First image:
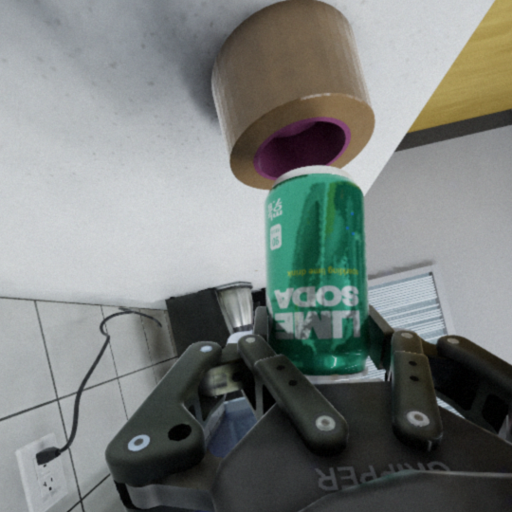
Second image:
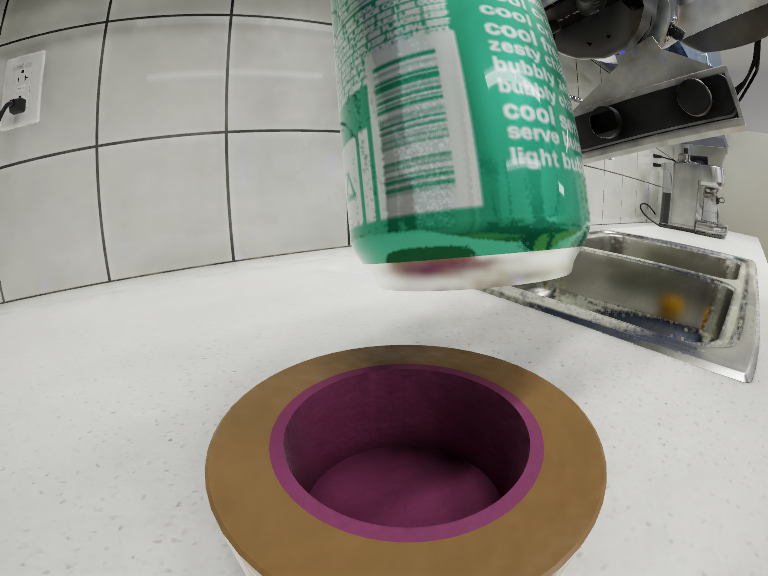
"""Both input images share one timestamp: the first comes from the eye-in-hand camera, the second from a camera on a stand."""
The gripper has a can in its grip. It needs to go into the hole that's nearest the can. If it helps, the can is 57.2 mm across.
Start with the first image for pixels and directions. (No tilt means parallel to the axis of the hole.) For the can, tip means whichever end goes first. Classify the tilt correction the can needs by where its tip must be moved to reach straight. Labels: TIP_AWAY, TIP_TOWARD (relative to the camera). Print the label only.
TIP_TOWARD
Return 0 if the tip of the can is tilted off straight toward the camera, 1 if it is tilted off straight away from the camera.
1
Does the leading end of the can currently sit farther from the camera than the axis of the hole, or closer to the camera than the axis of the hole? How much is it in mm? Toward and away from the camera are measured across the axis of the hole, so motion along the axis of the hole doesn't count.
Closer, 21.8 mm
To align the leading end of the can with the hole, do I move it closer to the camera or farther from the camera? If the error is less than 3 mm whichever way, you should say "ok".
Farther
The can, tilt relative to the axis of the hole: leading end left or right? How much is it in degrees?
Right, 11°
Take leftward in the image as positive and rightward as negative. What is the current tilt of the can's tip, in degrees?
-11°
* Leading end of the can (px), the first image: (312, 187)
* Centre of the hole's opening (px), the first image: (301, 154)
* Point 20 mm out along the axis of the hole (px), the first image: (308, 183)
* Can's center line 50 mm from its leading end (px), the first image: (315, 273)
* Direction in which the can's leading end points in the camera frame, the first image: [-0.03, -1.00, 0.04]
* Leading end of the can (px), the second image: (474, 277)
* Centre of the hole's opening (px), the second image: (407, 428)
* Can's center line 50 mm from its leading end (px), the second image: (450, 83)
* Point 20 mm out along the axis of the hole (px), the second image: (408, 354)
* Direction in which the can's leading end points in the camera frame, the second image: [0.10, 0.99, 0.10]
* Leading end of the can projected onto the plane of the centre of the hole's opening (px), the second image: (465, 393)
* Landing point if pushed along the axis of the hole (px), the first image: (299, 133)
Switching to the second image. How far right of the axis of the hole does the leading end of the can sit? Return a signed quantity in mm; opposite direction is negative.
14.1
